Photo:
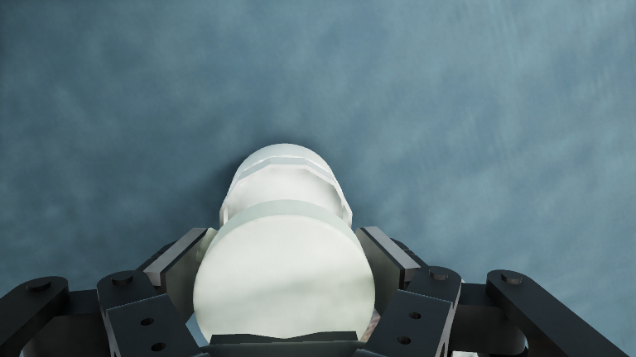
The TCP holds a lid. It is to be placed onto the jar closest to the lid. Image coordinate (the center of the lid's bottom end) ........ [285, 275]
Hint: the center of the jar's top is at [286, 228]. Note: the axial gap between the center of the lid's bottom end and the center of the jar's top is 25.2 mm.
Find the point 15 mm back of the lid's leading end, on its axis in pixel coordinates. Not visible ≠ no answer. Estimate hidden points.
[285, 299]
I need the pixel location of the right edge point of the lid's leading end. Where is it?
[366, 270]
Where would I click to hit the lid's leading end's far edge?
[289, 345]
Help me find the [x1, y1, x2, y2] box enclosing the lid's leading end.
[203, 198, 365, 345]
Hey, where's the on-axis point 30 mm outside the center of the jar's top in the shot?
[288, 264]
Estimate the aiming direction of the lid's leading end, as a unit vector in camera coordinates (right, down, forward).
[-0.07, -0.25, 0.96]
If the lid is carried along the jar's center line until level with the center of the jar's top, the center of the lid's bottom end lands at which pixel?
[284, 244]
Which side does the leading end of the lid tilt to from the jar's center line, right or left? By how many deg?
Right, 1°
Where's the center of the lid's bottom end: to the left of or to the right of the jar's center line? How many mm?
Left, 1 mm
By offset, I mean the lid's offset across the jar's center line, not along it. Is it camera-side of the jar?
No.
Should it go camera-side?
Yes.
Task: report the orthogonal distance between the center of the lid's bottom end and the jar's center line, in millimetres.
7 mm
